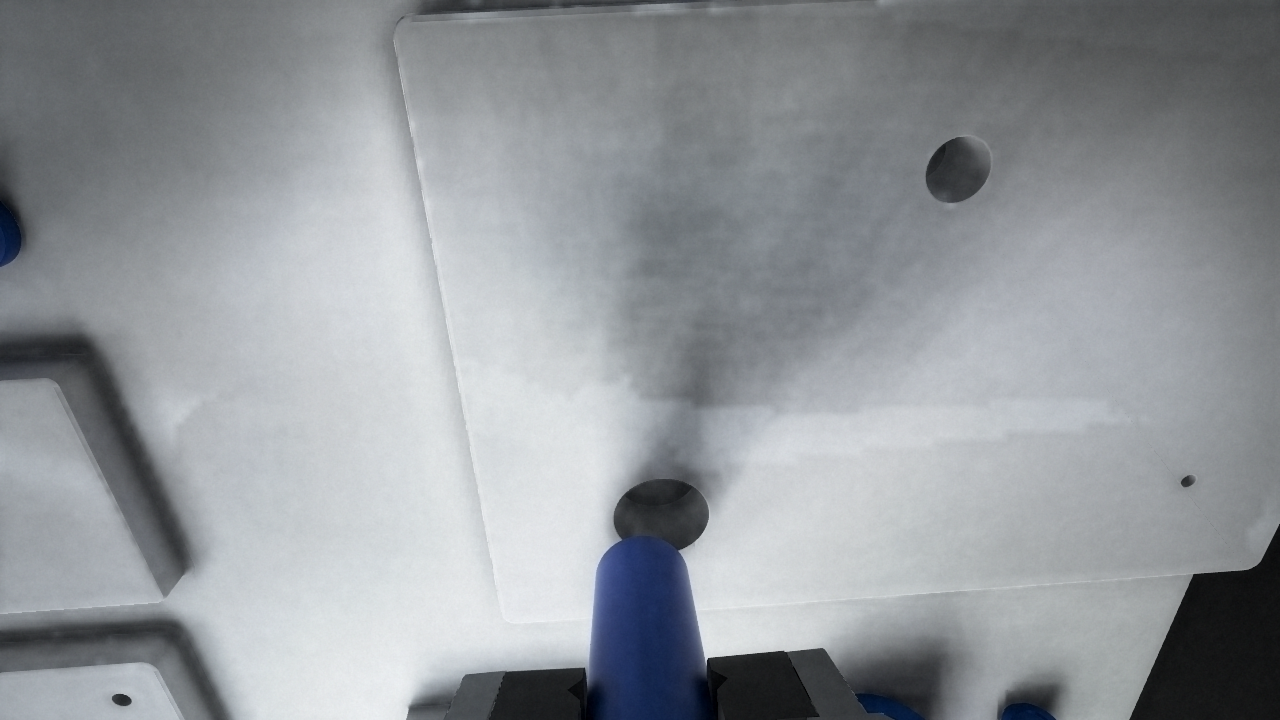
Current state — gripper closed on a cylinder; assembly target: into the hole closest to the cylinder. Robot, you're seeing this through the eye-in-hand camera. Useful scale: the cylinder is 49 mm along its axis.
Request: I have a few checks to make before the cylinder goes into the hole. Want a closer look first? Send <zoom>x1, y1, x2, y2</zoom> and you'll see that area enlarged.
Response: <zoom>490, 310, 900, 720</zoom>
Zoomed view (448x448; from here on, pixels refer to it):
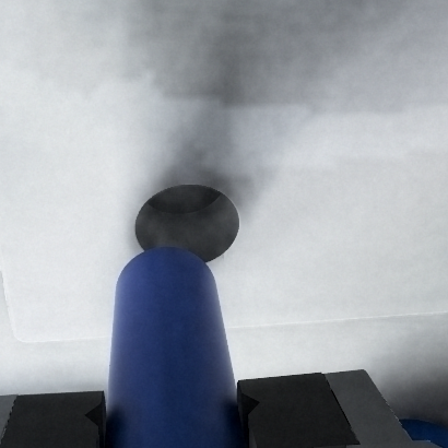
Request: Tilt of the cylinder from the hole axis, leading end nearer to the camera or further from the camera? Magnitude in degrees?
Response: Further, 16.6°
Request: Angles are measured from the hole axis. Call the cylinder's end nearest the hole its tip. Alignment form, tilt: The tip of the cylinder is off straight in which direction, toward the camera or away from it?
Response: The tip is off straight by 16.6° away from the camera.
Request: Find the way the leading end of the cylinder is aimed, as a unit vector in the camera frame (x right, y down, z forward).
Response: [-0.03, -0.18, 0.98]
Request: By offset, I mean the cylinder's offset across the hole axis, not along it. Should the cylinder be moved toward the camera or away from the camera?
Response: toward the camera
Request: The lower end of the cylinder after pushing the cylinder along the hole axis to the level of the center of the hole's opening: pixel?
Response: (163, 261)
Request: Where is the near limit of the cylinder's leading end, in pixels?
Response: (161, 245)
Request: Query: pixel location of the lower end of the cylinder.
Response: (166, 292)
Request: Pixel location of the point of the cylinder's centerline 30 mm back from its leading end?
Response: (173, 418)
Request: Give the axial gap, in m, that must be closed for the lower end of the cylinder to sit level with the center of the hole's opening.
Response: 0.0071 m
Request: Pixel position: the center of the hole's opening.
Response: (187, 227)
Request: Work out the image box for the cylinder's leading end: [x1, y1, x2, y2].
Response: [115, 245, 216, 338]
